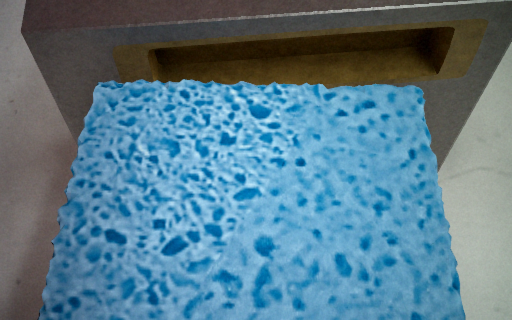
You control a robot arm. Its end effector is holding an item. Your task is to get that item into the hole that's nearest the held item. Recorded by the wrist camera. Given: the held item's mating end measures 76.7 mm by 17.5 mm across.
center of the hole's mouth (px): (302, 62)
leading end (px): (259, 100)
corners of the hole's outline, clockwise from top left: (145, 48), (459, 25), (437, 75), (157, 97)
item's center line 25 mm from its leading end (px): (257, 188)
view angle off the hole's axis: 49 deg
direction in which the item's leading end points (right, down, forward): [0.02, -0.83, 0.55]
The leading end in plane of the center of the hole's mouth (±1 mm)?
no
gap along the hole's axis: 13 mm
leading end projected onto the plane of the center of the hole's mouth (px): (253, 60)
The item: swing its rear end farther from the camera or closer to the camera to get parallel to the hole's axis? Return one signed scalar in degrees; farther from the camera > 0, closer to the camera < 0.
3
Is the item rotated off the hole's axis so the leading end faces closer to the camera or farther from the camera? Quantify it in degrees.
3 deg farther
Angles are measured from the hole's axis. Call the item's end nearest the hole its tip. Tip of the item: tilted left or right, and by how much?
Right by 6°
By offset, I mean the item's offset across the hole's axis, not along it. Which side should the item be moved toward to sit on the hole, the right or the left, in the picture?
right
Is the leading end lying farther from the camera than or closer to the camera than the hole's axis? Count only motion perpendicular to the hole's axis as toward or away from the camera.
closer
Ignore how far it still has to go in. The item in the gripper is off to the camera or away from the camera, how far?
To the camera, 4 mm.
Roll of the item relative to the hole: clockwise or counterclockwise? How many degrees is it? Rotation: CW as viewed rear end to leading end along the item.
0 deg
